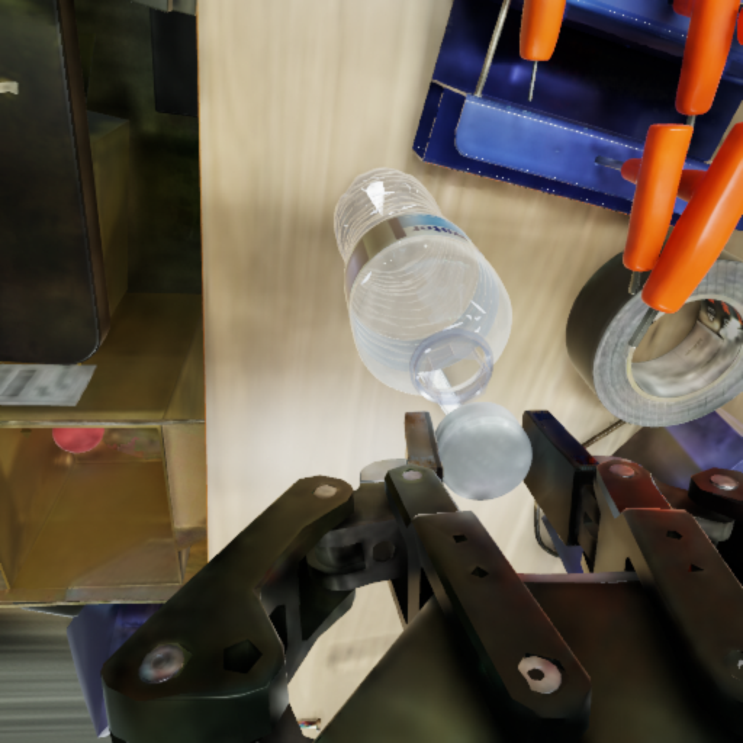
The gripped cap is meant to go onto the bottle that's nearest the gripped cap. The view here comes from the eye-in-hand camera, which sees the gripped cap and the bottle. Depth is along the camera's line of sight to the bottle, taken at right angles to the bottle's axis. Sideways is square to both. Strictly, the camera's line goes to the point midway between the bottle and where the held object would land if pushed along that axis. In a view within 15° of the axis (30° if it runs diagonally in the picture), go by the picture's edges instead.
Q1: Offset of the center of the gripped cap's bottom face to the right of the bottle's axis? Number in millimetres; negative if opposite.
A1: -2.0

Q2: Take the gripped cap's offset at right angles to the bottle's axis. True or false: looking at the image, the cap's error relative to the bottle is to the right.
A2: False

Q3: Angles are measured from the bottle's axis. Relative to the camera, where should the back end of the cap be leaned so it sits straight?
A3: Away from the camera

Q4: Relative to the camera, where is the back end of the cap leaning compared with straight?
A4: Toward the camera

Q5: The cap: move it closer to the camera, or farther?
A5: Closer
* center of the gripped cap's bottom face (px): (477, 442)
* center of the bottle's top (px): (458, 382)
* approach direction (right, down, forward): [-0.10, -0.53, 0.84]
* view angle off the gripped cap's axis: 33 degrees
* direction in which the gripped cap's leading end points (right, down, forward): [-0.03, -0.40, 0.92]
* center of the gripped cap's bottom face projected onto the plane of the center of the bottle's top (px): (455, 388)
